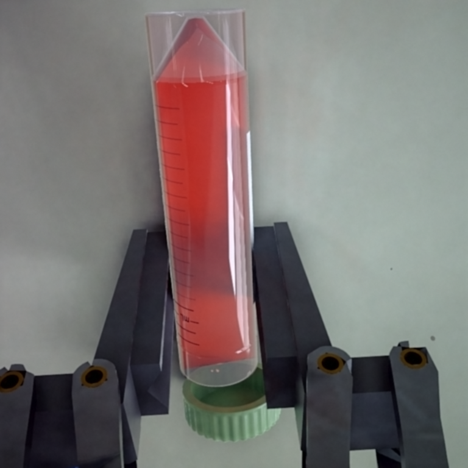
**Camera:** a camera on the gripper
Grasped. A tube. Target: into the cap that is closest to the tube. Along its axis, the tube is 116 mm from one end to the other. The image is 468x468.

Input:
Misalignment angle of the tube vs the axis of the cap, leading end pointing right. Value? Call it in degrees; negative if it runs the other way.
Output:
-1
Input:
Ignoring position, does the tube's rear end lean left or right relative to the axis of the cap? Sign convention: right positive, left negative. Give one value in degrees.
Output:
1
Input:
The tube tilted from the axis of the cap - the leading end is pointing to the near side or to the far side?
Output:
Far side
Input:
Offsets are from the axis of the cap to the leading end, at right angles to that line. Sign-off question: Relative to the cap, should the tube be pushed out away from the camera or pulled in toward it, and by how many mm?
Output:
In toward the camera, 4.4 mm
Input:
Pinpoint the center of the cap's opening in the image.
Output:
[230, 383]
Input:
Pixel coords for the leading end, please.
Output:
[218, 362]
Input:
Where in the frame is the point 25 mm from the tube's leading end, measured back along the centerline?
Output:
[214, 301]
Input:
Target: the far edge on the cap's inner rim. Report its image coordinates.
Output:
[229, 363]
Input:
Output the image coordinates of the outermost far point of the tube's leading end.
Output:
[217, 339]
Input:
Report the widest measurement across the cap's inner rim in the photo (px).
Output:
80
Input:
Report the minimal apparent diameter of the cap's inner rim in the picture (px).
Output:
44
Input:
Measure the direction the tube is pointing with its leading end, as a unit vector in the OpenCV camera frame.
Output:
[0.04, 0.91, 0.41]
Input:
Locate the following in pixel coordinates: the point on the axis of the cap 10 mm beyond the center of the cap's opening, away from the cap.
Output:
[229, 358]
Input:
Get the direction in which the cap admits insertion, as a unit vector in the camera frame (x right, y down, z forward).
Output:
[0.06, 0.96, 0.29]
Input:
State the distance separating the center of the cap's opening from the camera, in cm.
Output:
19.9 cm
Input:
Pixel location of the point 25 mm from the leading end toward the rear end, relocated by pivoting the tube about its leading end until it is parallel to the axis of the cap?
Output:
[213, 297]
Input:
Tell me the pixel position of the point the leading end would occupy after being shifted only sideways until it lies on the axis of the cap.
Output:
[229, 368]
